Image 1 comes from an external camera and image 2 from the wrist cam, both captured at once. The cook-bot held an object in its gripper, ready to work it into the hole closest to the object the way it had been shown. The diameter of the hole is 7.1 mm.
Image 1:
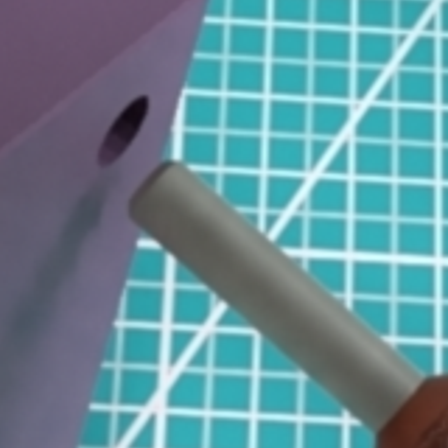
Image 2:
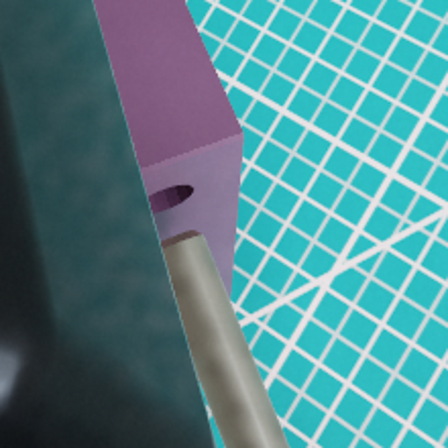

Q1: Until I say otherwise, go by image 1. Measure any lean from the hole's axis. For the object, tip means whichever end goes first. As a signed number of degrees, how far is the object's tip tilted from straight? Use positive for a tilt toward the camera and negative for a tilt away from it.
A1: +10.2°

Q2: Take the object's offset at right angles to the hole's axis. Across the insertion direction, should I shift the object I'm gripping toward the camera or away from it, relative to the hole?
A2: I should shift it toward the camera.

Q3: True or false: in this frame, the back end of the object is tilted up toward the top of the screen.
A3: False

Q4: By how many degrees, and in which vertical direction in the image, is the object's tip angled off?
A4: 7.5° up

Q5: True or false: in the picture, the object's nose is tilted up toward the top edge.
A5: True

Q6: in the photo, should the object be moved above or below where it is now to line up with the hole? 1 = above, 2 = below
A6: 1

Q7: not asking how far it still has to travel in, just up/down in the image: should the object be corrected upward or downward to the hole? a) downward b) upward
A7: b

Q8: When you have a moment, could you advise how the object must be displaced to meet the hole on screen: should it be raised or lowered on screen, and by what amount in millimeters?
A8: Raised, 2 mm
